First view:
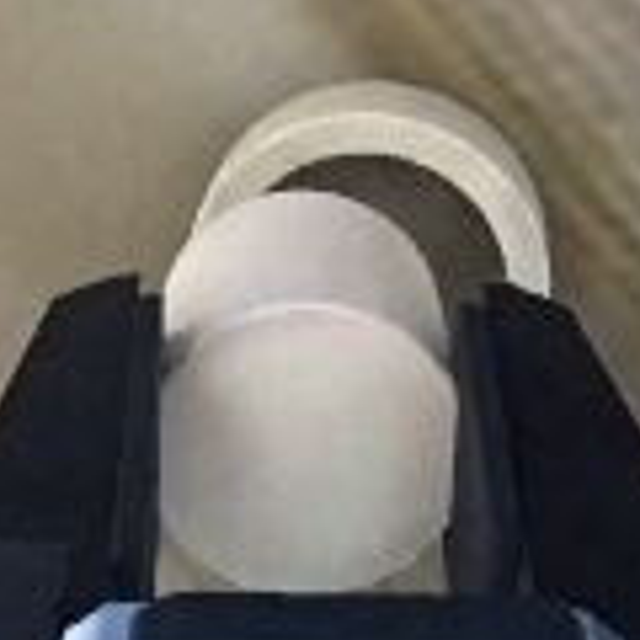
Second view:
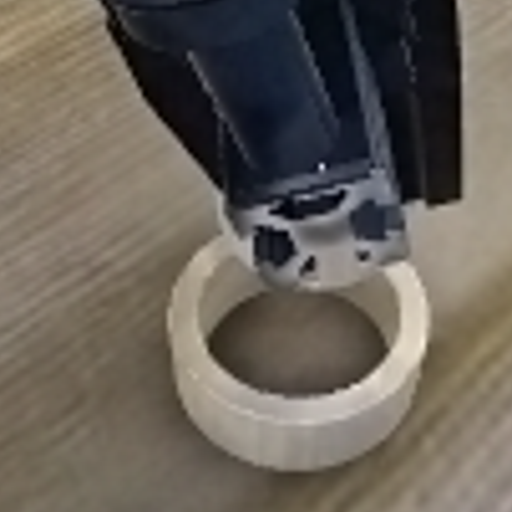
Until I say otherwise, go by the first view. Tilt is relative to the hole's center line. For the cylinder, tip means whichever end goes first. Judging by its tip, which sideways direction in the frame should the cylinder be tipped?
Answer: Right

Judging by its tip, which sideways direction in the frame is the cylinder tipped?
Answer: Left

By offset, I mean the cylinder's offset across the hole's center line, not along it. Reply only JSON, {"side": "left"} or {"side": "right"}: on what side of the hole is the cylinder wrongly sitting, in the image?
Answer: {"side": "left"}

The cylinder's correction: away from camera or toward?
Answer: Away from the camera.

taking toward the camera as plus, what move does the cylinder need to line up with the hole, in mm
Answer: -1.6 mm
